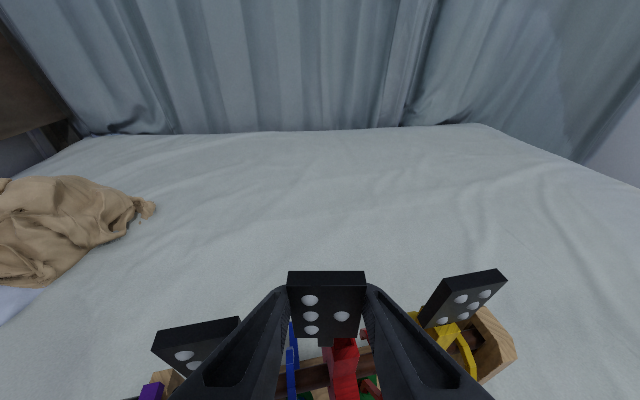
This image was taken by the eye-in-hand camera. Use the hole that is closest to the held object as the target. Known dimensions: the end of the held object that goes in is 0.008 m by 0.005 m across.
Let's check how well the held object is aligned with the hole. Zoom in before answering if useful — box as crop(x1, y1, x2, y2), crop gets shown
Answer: crop(270, 280, 380, 390)
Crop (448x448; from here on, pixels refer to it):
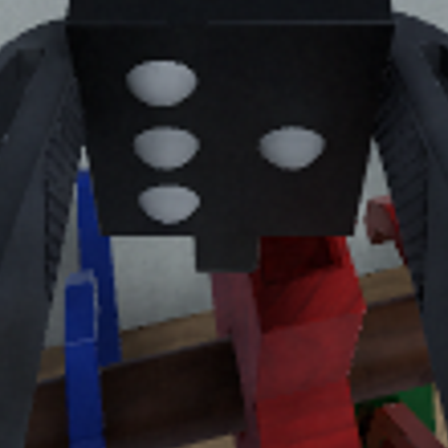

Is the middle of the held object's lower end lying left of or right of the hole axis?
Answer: left

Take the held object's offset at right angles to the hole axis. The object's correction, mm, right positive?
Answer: 9.0 mm

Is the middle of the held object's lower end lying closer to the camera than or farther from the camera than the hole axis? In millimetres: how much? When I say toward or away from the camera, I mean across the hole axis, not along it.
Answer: closer, 4.6 mm

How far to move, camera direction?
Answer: 4.6 mm away from the camera.

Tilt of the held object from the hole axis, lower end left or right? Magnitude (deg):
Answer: right, 1 deg

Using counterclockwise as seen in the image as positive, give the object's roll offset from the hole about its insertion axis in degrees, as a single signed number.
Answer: -11

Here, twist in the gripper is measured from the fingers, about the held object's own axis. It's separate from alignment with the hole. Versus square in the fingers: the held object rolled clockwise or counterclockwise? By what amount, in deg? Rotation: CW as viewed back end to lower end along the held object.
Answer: 0 deg
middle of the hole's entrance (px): (295, 244)
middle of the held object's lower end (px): (225, 260)
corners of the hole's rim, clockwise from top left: (253, 224), (323, 209), (339, 265), (265, 281)
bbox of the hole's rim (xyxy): [253, 209, 339, 281]
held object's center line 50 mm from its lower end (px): (228, 35)
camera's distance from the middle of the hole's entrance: 14.3 cm
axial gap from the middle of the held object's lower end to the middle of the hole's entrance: 3.1 mm
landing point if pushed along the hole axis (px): (225, 270)
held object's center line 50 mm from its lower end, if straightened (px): (234, 38)
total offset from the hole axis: 10.1 mm
